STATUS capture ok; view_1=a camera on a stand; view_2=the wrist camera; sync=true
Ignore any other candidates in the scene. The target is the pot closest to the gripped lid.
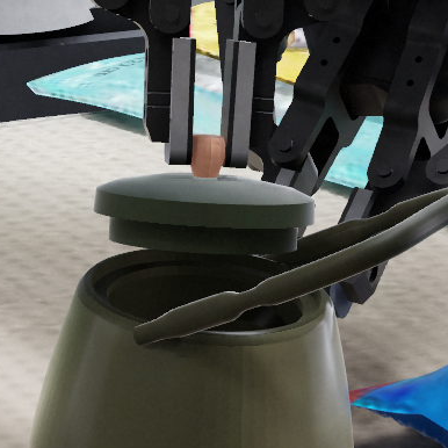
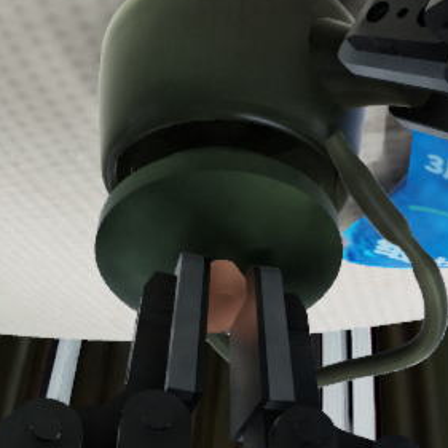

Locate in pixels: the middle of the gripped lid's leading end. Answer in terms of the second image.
(219, 226)

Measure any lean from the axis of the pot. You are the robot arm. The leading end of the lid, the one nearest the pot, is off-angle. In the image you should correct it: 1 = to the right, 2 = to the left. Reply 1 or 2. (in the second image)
1

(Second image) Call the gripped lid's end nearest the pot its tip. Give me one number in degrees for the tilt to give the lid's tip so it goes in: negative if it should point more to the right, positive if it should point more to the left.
-3°

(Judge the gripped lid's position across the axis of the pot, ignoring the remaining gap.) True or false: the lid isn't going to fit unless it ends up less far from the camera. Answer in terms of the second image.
False

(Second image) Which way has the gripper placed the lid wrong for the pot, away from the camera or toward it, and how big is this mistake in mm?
Toward the camera, 4.1 mm.

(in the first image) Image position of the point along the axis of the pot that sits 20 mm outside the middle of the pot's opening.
(211, 225)

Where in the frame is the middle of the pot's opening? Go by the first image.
(206, 288)

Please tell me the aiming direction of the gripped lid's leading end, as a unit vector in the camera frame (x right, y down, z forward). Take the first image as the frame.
[-0.06, 0.99, 0.13]

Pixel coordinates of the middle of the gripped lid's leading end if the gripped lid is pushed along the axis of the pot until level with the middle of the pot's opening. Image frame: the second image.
(222, 189)

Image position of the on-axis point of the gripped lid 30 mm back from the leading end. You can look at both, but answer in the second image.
(217, 312)

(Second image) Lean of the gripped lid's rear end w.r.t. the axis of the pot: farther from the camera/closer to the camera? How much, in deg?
closer, 14°

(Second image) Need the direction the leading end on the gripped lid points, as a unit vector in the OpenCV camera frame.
[0.02, -0.50, 0.86]

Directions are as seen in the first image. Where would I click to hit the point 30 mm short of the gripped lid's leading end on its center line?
(208, 143)

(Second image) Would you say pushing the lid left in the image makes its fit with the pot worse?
Yes

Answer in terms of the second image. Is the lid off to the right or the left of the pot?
It's off to the left.

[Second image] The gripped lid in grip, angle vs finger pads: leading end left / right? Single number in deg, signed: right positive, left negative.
0

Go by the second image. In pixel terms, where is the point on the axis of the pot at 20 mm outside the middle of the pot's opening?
(220, 255)

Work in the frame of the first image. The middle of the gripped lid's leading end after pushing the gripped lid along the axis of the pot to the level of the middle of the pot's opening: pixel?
(199, 283)

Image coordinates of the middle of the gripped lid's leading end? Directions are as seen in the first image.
(202, 243)

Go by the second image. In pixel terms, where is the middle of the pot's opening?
(225, 197)

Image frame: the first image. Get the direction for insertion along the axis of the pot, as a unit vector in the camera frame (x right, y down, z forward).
[-0.08, 0.93, 0.37]
